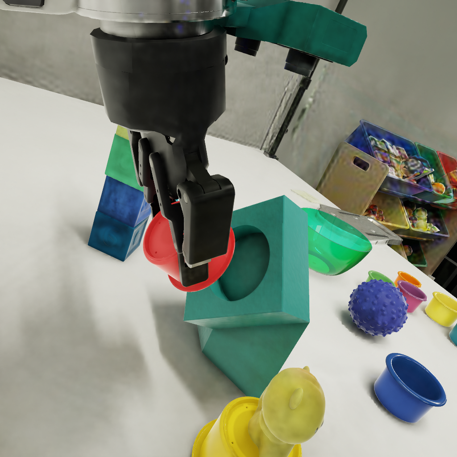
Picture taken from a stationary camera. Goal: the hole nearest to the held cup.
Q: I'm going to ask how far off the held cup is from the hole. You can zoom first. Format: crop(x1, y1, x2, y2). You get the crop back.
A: crop(110, 140, 310, 340)
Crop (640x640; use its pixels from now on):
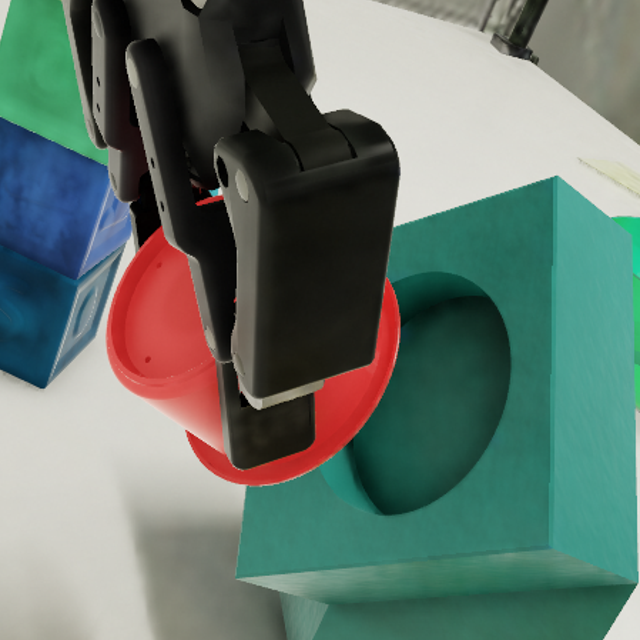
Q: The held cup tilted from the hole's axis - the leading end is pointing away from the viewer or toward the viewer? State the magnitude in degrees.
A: Away, 3.4°
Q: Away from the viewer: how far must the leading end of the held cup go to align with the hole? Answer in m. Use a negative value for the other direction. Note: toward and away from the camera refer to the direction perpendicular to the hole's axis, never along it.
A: -0.0021
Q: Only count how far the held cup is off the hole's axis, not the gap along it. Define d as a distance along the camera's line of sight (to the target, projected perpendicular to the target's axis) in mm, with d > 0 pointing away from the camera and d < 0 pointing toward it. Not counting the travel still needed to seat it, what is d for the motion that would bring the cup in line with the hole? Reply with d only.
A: -2.1
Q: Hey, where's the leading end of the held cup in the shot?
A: [291, 364]
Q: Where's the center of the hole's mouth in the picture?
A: [405, 389]
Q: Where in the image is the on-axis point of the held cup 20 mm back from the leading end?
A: [246, 330]
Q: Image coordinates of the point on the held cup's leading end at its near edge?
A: [379, 408]
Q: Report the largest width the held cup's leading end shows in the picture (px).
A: 261 px
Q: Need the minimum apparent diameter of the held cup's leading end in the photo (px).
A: 180 px
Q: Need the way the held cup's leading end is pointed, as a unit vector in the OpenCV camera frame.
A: [0.53, 0.48, 0.70]
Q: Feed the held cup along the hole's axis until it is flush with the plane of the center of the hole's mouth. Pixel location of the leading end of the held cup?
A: [389, 410]
